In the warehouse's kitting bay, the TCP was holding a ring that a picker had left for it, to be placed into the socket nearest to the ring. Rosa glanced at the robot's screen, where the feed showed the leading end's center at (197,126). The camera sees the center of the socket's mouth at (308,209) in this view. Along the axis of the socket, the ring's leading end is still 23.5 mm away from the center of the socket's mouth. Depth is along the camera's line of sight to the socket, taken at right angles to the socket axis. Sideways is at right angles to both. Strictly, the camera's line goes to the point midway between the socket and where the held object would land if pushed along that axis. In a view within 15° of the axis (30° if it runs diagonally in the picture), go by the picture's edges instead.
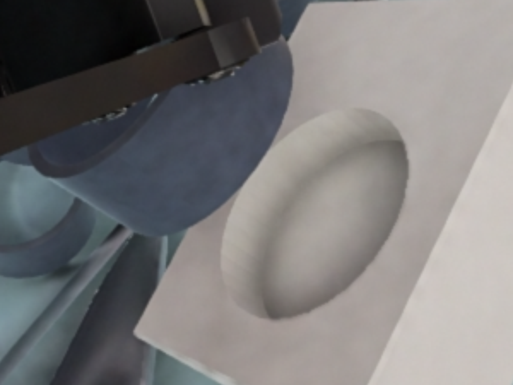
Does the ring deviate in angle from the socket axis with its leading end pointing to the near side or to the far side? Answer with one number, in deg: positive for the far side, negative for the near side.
1

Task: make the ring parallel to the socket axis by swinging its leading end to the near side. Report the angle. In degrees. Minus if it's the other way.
1

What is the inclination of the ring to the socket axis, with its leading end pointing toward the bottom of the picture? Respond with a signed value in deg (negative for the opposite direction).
0

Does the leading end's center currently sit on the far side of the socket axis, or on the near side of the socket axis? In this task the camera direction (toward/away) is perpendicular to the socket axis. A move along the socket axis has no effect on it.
Near side

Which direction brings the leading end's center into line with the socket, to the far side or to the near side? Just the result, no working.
Far side
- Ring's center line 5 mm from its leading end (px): (168,105)
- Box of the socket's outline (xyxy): [220, 107, 408, 318]
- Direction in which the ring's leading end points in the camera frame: [0.69, 0.47, 0.54]
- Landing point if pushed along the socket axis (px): (320,217)
